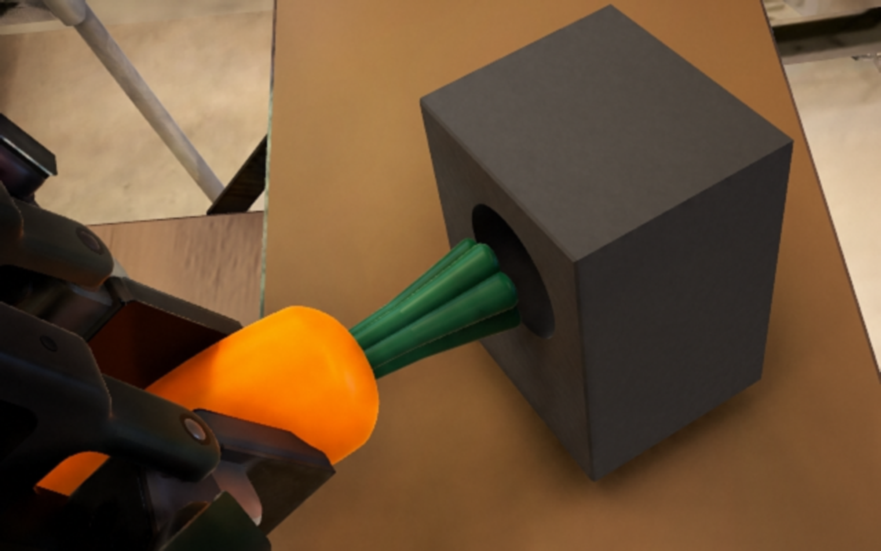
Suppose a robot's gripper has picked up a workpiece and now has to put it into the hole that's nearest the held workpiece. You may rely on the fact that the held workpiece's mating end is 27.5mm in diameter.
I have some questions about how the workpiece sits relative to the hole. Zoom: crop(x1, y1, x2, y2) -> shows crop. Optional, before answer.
crop(140, 51, 640, 551)
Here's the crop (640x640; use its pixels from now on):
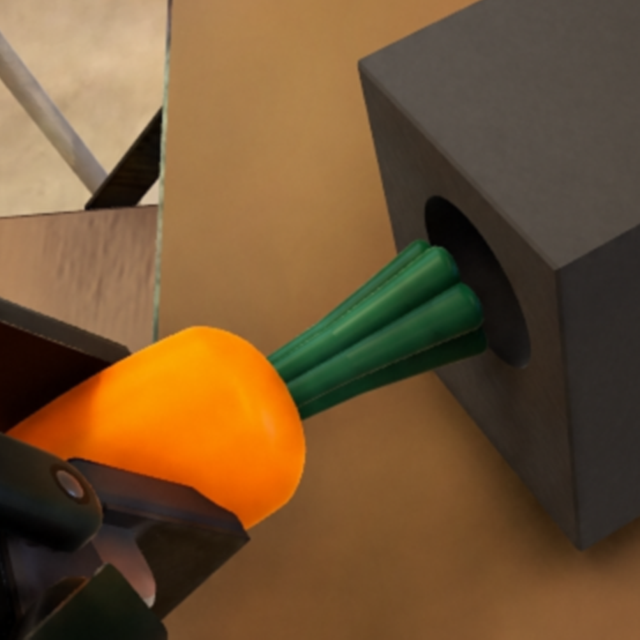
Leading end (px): [459, 290]
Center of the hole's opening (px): [475, 282]
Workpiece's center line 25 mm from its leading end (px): [319, 369]
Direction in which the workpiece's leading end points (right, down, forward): [0.85, -0.47, 0.24]
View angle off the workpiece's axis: 73 degrees
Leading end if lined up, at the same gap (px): [462, 289]
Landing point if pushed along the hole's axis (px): [472, 283]
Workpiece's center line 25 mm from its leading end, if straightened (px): [318, 368]
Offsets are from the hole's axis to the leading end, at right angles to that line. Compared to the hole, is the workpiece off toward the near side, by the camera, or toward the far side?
Toward the far side, 2 mm.
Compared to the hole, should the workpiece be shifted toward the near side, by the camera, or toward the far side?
Toward the near side, 2 mm.
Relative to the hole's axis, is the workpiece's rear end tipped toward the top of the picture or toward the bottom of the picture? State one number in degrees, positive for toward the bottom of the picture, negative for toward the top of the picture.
1
